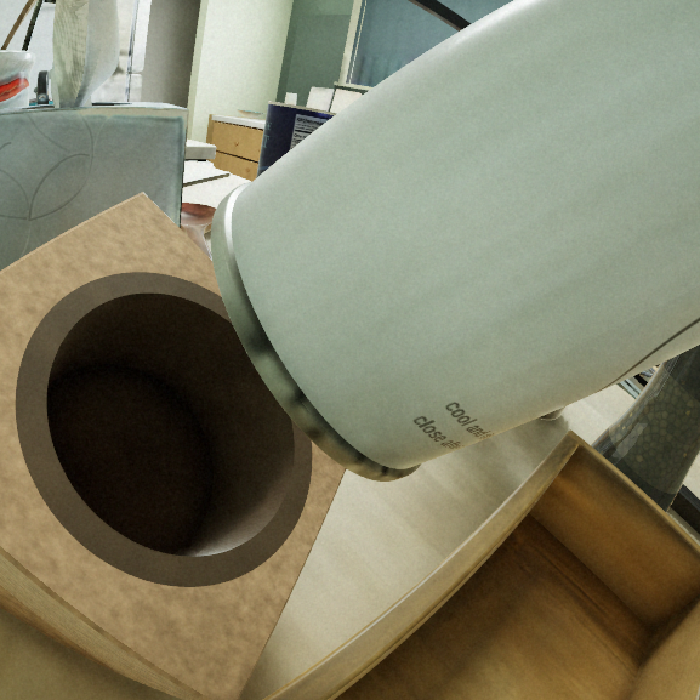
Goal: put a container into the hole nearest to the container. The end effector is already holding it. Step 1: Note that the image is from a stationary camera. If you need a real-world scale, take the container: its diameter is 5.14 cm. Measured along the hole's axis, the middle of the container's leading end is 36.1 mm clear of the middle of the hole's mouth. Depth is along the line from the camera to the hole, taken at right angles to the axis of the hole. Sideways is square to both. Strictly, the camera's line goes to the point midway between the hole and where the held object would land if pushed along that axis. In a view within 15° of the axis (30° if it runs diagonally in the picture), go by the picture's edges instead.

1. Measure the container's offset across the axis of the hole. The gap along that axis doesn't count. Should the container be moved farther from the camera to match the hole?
No
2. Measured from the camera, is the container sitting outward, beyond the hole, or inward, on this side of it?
Outward
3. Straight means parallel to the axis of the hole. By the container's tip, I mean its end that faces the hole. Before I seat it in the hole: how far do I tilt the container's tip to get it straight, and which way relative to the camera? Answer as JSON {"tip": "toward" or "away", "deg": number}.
{"tip": "away", "deg": 8}
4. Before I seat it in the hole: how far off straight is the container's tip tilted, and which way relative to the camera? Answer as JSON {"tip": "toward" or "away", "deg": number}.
{"tip": "toward", "deg": 8}
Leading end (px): (336, 322)
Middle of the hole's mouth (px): (186, 413)
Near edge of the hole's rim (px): (76, 491)
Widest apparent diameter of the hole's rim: 278 px
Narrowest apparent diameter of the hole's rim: 229 px
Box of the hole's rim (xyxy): [46, 293, 294, 555]
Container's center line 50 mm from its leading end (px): (624, 163)
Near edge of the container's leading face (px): (260, 380)
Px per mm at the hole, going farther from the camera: 4.0
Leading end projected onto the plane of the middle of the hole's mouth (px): (213, 405)
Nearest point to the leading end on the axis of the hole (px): (308, 326)
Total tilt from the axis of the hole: 9°
